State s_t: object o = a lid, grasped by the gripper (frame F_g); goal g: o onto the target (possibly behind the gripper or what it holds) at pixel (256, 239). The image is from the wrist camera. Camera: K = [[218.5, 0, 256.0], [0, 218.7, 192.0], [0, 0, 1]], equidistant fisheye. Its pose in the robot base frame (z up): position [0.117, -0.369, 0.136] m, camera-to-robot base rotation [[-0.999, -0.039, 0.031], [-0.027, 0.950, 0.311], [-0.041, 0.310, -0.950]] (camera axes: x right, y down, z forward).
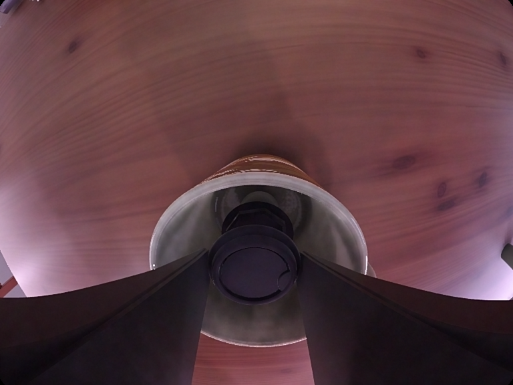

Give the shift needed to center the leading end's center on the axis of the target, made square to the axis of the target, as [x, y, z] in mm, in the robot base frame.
[-0.2, 0.4, 0.0]

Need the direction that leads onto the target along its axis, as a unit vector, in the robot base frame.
[0.00, 0.00, -1.00]

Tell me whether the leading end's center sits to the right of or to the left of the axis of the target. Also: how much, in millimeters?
0.2 mm left

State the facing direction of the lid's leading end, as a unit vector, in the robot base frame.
[0.07, 0.00, -1.00]

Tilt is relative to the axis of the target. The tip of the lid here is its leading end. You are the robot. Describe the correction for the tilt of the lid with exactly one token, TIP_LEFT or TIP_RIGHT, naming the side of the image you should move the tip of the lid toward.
TIP_RIGHT

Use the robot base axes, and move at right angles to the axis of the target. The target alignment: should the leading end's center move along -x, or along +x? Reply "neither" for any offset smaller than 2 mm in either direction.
neither
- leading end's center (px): (254, 265)
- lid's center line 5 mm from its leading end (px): (254, 273)
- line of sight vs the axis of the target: 31 degrees

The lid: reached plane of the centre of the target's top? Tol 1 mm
no
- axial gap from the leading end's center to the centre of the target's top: 20.8 mm
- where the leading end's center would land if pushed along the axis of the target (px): (256, 238)
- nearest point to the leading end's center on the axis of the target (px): (254, 266)
